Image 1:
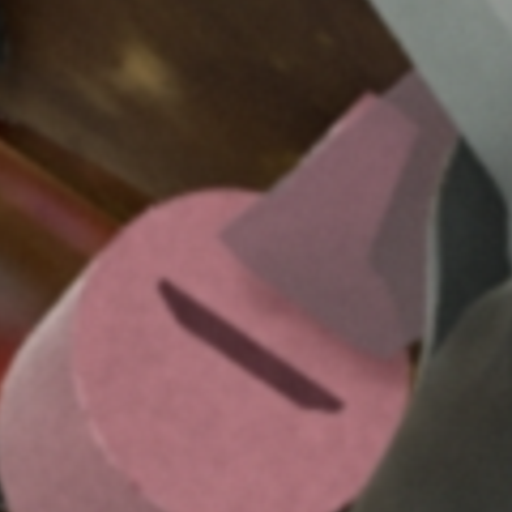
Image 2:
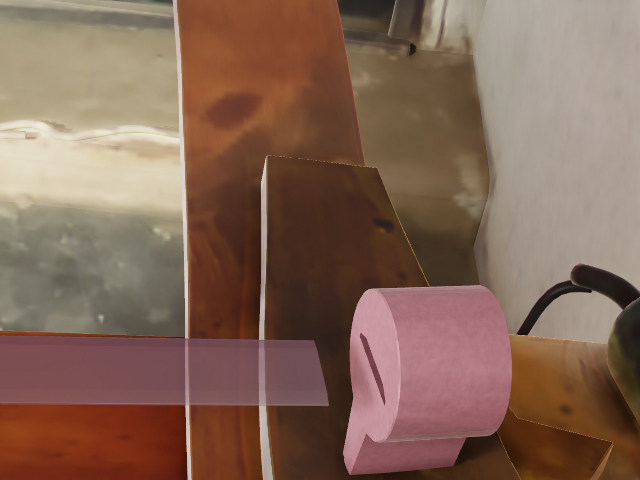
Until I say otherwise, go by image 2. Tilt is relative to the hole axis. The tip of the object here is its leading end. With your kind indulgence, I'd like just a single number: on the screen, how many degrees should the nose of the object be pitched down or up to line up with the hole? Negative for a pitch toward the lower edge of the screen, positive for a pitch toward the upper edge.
+3°

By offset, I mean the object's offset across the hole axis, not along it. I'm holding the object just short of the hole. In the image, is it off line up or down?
down

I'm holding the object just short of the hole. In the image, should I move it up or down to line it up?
up

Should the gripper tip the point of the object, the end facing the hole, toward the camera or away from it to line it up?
Away from it

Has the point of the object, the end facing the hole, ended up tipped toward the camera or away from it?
Toward the camera

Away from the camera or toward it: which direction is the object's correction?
Toward the camera.

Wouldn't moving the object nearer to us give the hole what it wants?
Yes

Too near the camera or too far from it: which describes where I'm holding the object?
Too far from it.
